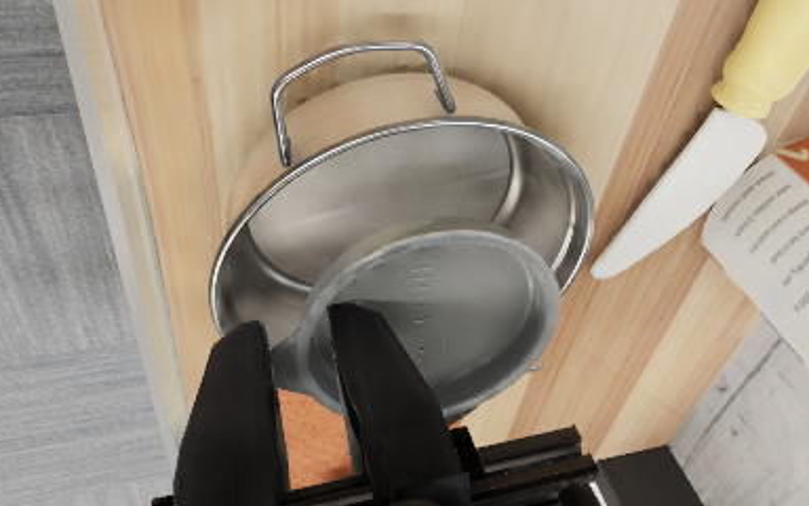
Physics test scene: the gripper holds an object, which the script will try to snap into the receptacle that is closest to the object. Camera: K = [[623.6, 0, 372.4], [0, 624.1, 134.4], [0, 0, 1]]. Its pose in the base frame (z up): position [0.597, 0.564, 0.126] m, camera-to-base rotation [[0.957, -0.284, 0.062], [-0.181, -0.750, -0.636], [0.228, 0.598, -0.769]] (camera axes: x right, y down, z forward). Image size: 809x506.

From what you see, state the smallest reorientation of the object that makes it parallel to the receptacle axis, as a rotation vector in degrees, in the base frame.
[6, 1, 0]
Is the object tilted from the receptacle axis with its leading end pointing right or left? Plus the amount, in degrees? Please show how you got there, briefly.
Leading end at (422, 312)
10 mm back along its center line: (434, 345)
If it were straight, that would be at (435, 347)
The difference has a component of 0.1 px left
At about 4.31 px/mm, that's 0.1 / 4.31 = 0.0 mm
Its tail end leans asin(0.0 / 10) = 0° that way
=> 0°
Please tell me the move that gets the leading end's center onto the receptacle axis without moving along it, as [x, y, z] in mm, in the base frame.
[-0.1, 5.5, 0.0]
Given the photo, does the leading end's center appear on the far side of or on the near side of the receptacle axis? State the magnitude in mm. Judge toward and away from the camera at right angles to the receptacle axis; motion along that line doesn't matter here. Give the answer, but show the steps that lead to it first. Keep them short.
Leading end at (422, 312), receptacle at (412, 280)
Gap along the axis ≈ 6.0 mm
Pushed straight in, it lands at (416, 293)
Its miss has a component of 13.5 px to the far side
Scale that way ≈ 2.44 px/mm
Offset = 13.5 / 2.44 = 5.5 mm
=> far side, 5.5 mm
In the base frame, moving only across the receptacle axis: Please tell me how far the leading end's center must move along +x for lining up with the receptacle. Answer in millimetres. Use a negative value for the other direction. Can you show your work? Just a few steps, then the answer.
Move right ≈ 0.3 mm, along [1.00, 0.07, 0.00]
Move to the far side ≈ -5.5 mm, along [0.07, -1.00, 0.00]
x: 0.3 × 1.0 + -5.5 × 0.07 = -0.1 mm
=> -0.1
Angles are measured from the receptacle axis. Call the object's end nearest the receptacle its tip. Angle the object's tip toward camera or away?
toward
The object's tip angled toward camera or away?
away
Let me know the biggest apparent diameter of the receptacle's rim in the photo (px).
382 px
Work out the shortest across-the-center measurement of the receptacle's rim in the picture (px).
239 px
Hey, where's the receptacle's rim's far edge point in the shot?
(445, 371)
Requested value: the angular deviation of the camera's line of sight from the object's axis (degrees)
50°
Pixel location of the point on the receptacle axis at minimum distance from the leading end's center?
(419, 299)
